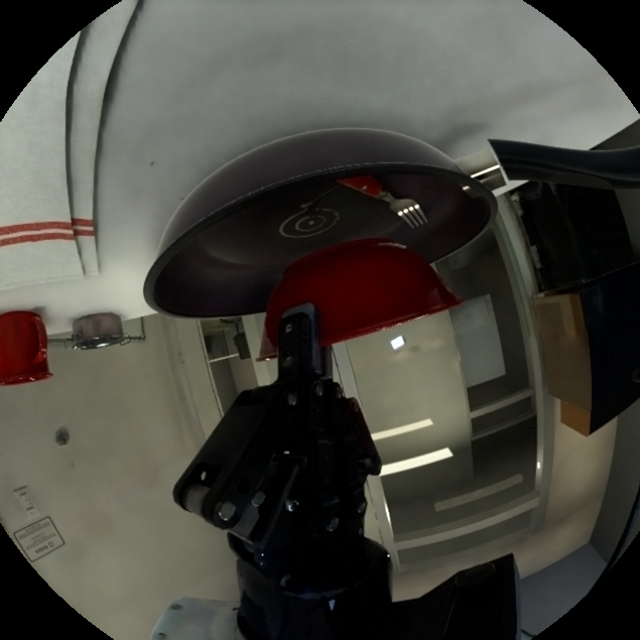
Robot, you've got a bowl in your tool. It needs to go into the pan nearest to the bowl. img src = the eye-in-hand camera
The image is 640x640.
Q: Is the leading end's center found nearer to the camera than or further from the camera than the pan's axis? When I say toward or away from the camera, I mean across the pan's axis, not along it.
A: Nearer
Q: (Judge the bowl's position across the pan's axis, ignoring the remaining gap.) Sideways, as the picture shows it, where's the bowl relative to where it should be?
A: Too far right
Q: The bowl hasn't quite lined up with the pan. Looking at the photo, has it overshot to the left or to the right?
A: It has overshot to the right.
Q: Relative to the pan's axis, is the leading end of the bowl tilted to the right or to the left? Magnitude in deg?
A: Left, 1°
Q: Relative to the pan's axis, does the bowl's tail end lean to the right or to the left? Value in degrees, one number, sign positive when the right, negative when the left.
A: 1
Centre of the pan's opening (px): (327, 274)
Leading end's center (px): (340, 263)
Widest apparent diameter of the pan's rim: 348 px
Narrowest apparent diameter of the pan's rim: 110 px
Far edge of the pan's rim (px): (336, 296)
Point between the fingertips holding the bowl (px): (304, 311)
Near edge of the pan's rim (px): (292, 191)
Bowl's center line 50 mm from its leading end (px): (358, 324)
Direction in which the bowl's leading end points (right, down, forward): [-0.27, -0.96, 0.06]
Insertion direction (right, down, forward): [-0.25, -0.97, 0.06]
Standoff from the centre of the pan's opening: 1.8 mm
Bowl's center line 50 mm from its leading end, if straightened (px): (357, 324)
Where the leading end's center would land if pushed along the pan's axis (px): (339, 261)
